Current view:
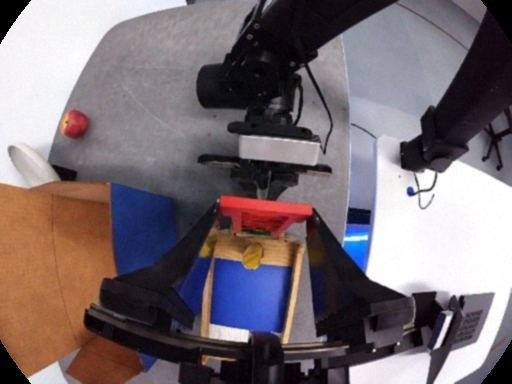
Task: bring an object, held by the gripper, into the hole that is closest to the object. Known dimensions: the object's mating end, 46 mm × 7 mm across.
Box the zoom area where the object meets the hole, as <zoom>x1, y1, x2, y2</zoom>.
<zoom>220, 180, 330, 290</zoom>
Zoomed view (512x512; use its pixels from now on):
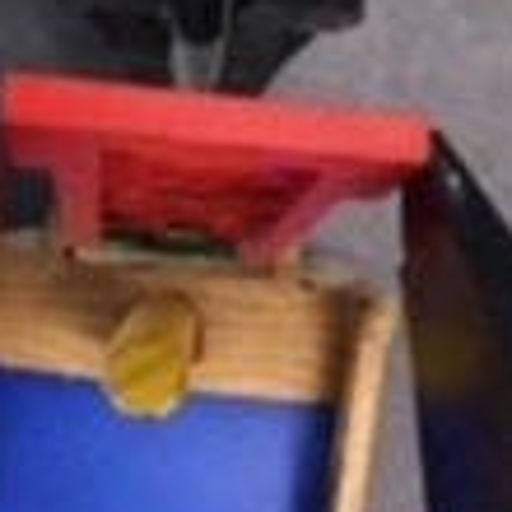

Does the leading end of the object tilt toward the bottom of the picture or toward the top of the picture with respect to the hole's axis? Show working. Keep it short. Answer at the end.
Leading end at (167, 246)
50 mm back along its center line: (186, 201)
If it were straight, that would be at (154, 264)
The difference has a component of 63.0 px toward the top of the picture
At about 5.47 px/mm, that's 63.0 / 5.47 = 11.5 mm
Its back end leans asin(11.5 / 50) = 13° that way, so its leading end points toward the bottom of the picture
=> Down

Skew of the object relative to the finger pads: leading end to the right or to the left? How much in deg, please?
Left, 1°

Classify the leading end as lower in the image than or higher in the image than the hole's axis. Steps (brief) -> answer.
Leading end at (167, 246), hole at (170, 251)
Gap along the axis ≈ 8.4 mm
Pushed straight in, it lands at (168, 243)
Its miss has a component of 7.3 px toward the top of the picture
Scale that way ≈ 4.1 px/mm
Offset = 7.3 / 4.1 = 1.8 mm
=> Higher

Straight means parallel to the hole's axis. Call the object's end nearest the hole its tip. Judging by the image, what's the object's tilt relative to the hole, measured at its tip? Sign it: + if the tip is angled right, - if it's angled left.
-7°

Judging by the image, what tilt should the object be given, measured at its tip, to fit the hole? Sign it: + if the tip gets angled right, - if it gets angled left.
7°

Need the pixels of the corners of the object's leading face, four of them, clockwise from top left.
(75, 226), (260, 244), (259, 264), (72, 246)

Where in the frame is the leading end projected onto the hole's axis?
(168, 253)
